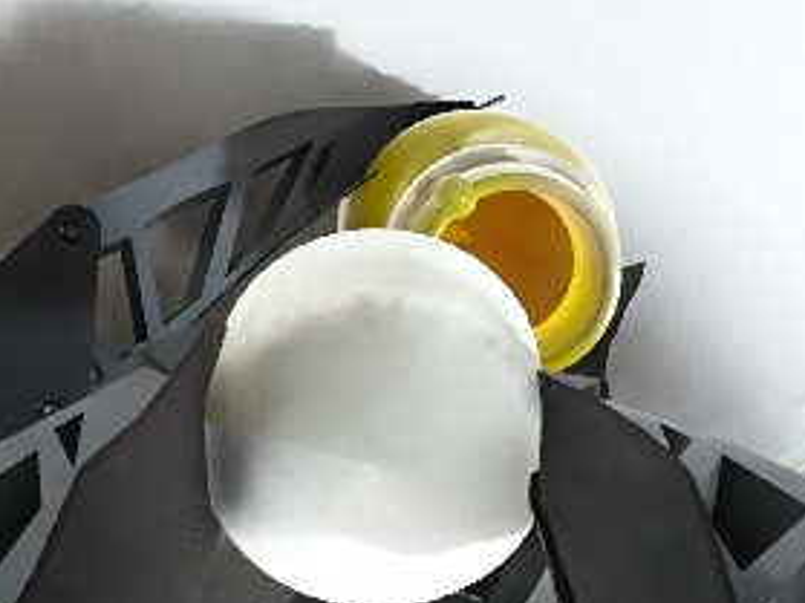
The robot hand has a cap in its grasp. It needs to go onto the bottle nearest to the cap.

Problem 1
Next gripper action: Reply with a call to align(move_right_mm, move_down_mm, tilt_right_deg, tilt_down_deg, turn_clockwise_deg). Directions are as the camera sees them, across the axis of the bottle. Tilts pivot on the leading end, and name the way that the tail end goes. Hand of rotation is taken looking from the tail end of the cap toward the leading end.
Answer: align(18.2, -6.8, 3, -14, 0)

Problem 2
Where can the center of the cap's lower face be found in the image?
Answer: [377, 381]

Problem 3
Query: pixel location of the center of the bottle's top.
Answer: [514, 272]

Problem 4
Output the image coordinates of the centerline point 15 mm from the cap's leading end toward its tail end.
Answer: [376, 456]

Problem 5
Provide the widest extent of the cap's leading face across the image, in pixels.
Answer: 323 px

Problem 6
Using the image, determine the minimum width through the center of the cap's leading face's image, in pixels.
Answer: 290 px

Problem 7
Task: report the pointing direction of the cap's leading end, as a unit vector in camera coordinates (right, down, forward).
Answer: [0.02, -0.48, 0.87]

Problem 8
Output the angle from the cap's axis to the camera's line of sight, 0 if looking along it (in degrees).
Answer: 26 degrees

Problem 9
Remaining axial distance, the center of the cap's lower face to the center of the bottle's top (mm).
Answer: Hard to tell when looking along the axis: roughly 24 to 41 mm. A side view would settle it.

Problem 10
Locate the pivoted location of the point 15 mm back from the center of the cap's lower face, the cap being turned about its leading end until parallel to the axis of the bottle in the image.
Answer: [386, 417]

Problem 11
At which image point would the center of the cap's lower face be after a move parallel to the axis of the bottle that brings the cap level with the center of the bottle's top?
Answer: [365, 327]
